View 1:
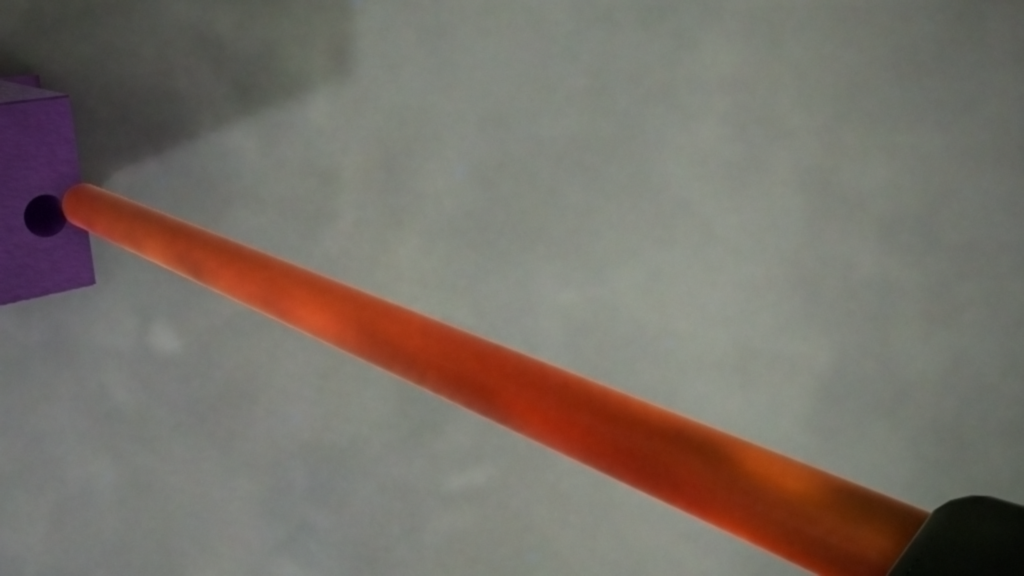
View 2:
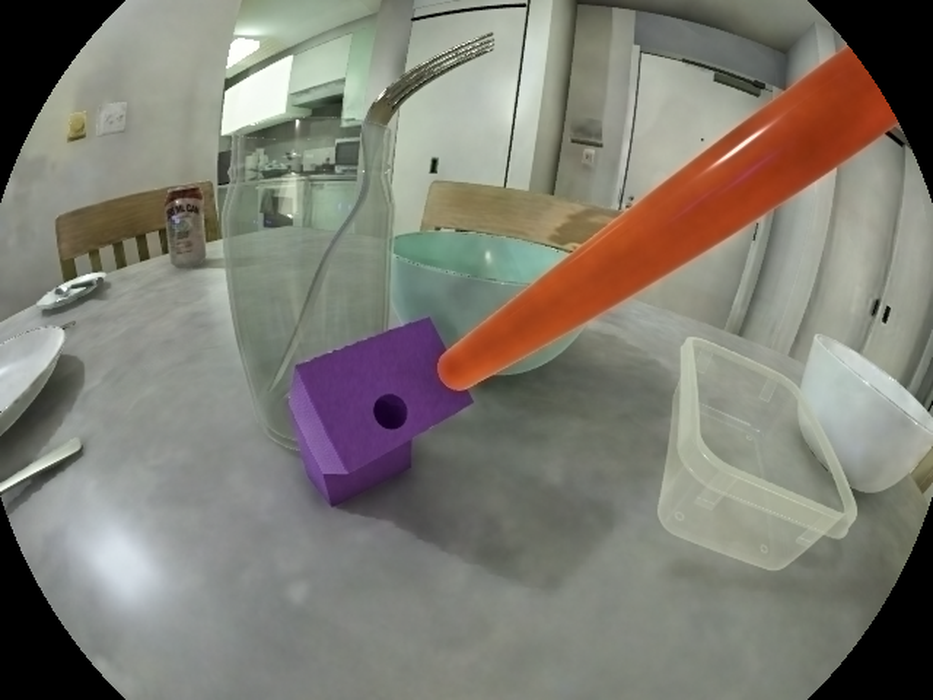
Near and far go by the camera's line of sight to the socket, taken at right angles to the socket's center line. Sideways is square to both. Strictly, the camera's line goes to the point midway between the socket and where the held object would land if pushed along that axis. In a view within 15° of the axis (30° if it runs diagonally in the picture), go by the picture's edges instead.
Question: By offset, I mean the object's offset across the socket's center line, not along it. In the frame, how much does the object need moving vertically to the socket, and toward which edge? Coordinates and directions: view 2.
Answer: 0.7 mm, toward the bottom edge
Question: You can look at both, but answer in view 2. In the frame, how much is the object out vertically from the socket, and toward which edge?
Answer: 0.7 mm, toward the top edge
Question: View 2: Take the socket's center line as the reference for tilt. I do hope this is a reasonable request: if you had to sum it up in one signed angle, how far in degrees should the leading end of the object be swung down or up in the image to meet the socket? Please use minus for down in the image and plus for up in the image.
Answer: +2°
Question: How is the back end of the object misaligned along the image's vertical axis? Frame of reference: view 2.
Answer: Tilted up
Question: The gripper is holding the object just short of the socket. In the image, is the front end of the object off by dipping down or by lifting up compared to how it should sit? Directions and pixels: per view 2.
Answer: down
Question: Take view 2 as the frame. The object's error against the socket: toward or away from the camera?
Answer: Away
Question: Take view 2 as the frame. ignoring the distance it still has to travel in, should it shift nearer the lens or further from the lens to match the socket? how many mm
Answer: nearer the lens, 6.4 mm
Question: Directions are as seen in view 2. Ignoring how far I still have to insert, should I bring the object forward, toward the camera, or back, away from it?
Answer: I should bring it forward.
